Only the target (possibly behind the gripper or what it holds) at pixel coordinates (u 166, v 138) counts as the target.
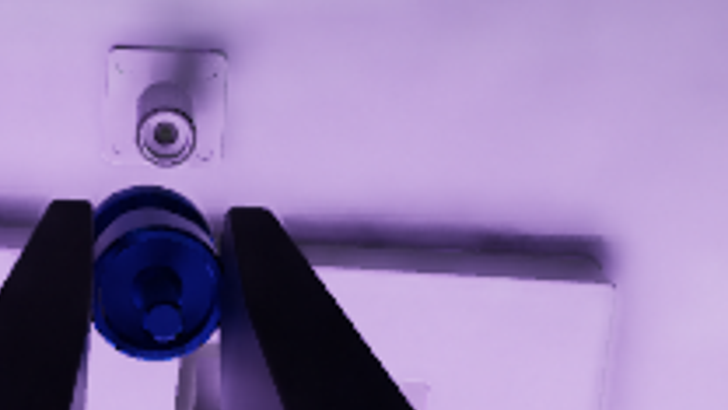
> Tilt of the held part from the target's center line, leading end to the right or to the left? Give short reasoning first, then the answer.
Leading end at (146, 248)
20 mm back along its center line: (162, 313)
If it were straight, that would be at (144, 331)
The difference has a component of 17.9 px to the right
At about 10.94 px/mm, that's 17.9 / 10.94 = 1.6 mm
Its rear end leans asin(1.6 / 20) = 5° that way, so its leading end points to the left
So: left

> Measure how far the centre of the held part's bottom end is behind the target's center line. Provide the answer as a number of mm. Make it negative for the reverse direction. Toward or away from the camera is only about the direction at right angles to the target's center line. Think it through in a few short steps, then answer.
Leading end at (146, 248), target at (166, 138)
Gap along the axis ≈ 30.6 mm
Pushed straight on, it lands at (147, 162)
Its miss has a component of 23.6 px away from the viewer
Scale that way ≈ 7.14 px/mm
Offset = 23.6 / 7.14 = 3.3 mm
So: 3.3

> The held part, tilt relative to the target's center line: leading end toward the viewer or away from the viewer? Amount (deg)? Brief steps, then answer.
If it were straight, the held part would be seen about 22° from end-on
It's seen about 17° from end-on
Its rear end leans 22 - 17 = 5° toward the viewer, so its leading end points away from the viewer
So: 5° away

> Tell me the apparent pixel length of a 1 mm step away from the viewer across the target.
7.2
